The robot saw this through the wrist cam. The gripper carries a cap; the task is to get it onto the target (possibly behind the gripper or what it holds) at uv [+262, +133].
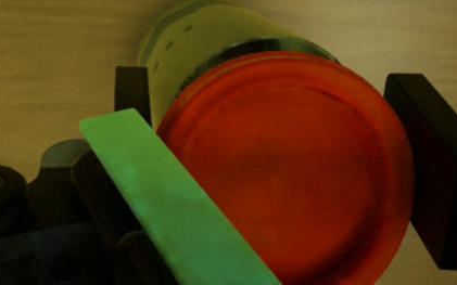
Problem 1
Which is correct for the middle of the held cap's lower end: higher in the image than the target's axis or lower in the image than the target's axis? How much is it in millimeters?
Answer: Lower, 1.3 mm
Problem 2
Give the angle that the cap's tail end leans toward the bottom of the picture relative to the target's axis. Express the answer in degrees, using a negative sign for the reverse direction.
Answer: -16
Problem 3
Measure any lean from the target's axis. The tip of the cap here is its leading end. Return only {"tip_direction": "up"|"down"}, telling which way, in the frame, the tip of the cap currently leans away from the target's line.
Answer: {"tip_direction": "down"}
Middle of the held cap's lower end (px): (276, 183)
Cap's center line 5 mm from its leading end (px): (283, 188)
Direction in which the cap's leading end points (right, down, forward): [0.00, 0.01, 1.00]
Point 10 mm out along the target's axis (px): (275, 152)
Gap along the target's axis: 21.5 mm
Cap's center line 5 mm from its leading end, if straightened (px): (284, 195)
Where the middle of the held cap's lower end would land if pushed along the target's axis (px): (248, 139)
